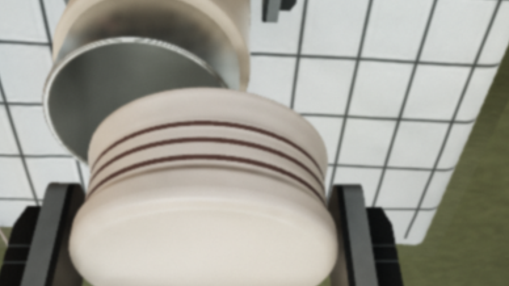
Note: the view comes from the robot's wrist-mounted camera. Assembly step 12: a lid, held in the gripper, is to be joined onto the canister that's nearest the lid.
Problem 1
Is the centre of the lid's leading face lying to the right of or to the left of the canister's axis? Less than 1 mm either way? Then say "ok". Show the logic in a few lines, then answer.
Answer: Leading end at (210, 165), canister at (142, 120)
Gap along the axis ≈ 16.8 mm
Pushed straight on, it lands at (213, 125)
Its miss has a component of 71.0 px right
Scale that way ≈ 3.41 px/mm
Offset = 71.0 / 3.41 = 20.8 mm
Answer: right
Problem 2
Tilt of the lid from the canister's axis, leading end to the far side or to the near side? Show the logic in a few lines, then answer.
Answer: Leading end at (210, 165)
30 mm back along its center line: (206, 267)
If it were straight, that would be at (204, 256)
The difference has a component of 12.5 px to the far side
At about 2.47 px/mm, that's 12.5 / 2.47 = 5.1 mm
Its tail end leans asin(5.1 / 30) = 10° that way, so its leading end points to the near side
Answer: near side
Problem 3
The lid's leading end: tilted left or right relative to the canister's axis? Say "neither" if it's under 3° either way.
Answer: neither
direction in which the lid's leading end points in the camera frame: [-0.03, -0.79, 0.61]
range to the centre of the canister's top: 16.6 cm
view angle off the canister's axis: 42°
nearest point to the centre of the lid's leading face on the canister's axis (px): (133, 160)
